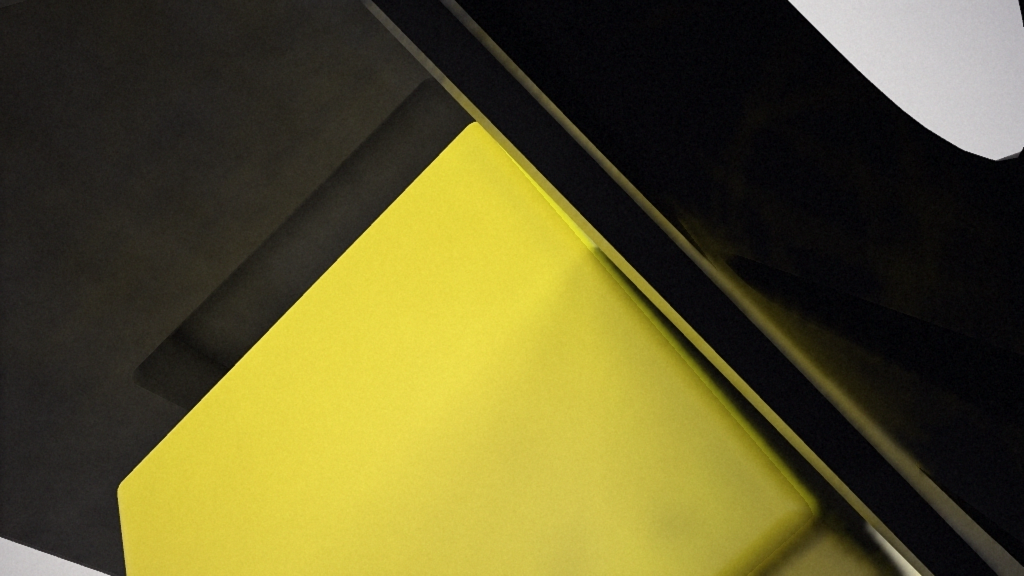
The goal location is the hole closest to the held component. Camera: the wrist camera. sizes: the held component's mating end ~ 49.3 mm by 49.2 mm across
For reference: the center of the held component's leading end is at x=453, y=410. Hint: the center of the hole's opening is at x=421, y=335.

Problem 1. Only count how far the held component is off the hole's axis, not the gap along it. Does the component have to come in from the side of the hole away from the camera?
No
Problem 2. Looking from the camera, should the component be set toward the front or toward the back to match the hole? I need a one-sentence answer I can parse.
It should be set toward the back.
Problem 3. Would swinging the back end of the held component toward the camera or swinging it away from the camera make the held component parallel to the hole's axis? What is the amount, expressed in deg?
0°
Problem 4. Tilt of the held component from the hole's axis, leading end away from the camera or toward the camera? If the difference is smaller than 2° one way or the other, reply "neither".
neither
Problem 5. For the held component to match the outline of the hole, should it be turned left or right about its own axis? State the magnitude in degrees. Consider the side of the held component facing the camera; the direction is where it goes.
Left, 1°
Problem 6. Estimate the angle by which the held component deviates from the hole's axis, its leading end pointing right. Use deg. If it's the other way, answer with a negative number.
-4
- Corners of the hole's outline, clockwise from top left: x=123, y=378, x=432, y=72, x=671, y=298, x=414, y=523
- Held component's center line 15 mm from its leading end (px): x=506, y=509
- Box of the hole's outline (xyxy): [123, 72, 671, 523]
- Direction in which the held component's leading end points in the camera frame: [-0.38, -0.54, 0.75]
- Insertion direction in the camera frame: [-0.32, -0.57, 0.75]
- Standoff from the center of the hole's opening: 23.0 mm
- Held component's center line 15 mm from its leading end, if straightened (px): x=497, y=515
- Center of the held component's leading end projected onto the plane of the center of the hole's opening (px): x=401, y=288
